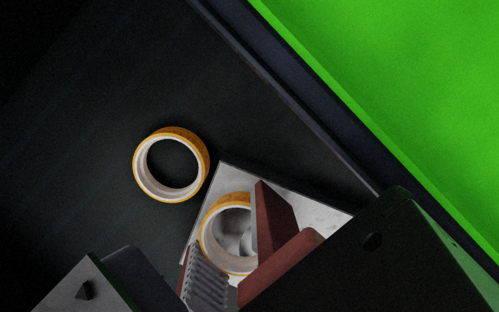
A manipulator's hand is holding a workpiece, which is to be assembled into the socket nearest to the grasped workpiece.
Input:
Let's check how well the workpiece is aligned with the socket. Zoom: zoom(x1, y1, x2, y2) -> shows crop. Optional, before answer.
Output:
zoom(100, 72, 340, 312)
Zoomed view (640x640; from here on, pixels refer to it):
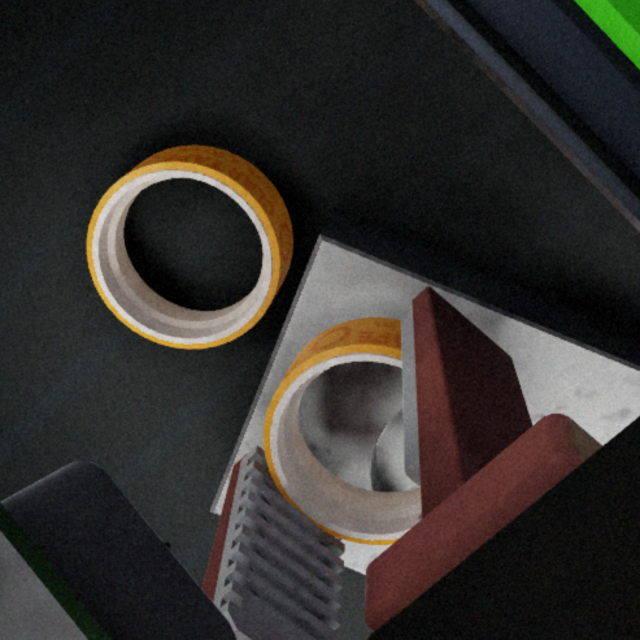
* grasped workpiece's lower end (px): (382,412)
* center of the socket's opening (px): (471,479)
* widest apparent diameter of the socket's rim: 204 px
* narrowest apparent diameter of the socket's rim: 179 px
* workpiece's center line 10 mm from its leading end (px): (373,439)
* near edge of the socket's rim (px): (487,387)
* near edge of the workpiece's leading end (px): (396,317)
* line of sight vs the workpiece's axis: 26°
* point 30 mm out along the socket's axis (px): (463,582)
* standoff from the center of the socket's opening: 6.1 mm
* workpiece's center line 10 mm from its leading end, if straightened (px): (375,441)
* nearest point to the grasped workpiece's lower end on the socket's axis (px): (470,497)
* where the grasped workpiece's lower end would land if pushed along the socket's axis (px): (386,396)

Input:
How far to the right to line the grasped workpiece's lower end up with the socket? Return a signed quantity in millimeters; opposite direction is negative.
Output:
+16.8

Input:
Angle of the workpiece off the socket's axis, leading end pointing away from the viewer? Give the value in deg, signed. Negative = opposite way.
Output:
+2

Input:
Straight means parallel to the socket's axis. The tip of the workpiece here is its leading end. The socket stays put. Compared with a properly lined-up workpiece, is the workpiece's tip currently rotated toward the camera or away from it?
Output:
The tip is rotated 2° away from the camera.

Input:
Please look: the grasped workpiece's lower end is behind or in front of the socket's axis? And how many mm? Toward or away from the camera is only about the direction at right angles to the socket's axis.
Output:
in front, 13.1 mm

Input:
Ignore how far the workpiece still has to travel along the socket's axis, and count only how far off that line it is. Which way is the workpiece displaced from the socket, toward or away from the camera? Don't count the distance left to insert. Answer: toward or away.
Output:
toward
